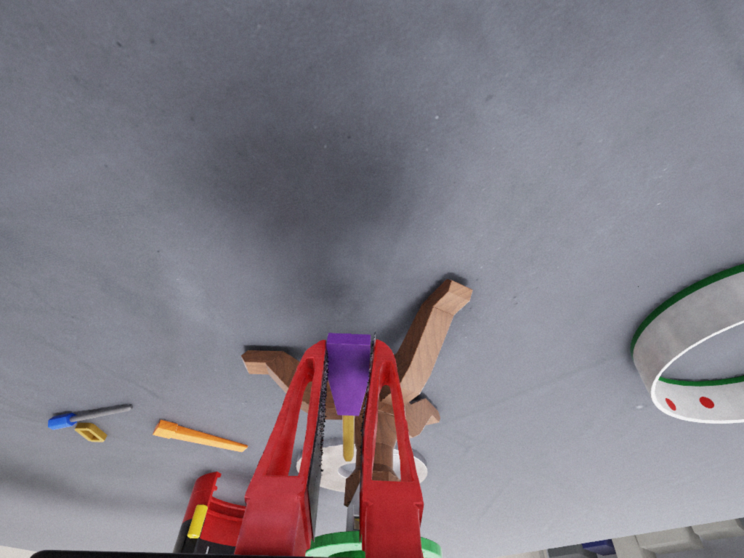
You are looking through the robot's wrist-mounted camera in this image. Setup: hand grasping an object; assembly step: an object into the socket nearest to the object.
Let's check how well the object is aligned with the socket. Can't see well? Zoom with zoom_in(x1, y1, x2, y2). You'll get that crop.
zoom_in(230, 368, 420, 558)
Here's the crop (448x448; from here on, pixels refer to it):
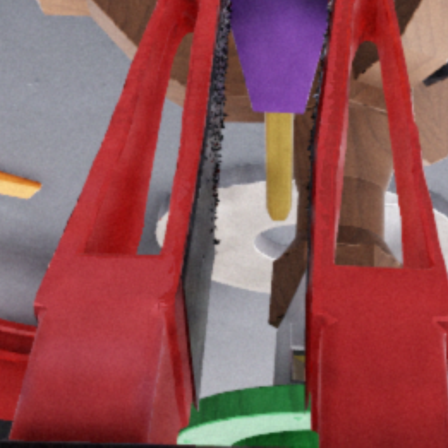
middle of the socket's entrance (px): (305, 364)
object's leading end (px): (279, 211)
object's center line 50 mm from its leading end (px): (279, 38)
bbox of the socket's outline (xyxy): [290, 348, 319, 381]
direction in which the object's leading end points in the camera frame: [-0.03, 0.83, 0.56]
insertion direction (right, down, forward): [0.00, 0.71, 0.71]
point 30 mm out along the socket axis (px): (302, 319)

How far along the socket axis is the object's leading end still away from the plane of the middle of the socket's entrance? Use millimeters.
Unclear from nearly end-on: probably 25 to 50 mm. A side view would help.
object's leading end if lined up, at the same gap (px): (301, 309)
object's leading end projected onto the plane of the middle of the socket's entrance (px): (285, 275)

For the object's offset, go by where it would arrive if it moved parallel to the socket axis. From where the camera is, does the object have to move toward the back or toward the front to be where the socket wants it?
front

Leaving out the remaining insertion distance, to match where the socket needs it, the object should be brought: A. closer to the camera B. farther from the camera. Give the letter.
A

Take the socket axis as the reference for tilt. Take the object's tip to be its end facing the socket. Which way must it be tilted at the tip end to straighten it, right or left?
right

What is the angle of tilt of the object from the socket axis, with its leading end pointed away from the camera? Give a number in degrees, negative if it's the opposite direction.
-11

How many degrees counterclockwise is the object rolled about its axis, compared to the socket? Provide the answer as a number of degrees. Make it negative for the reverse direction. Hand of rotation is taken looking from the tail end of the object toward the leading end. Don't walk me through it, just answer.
1
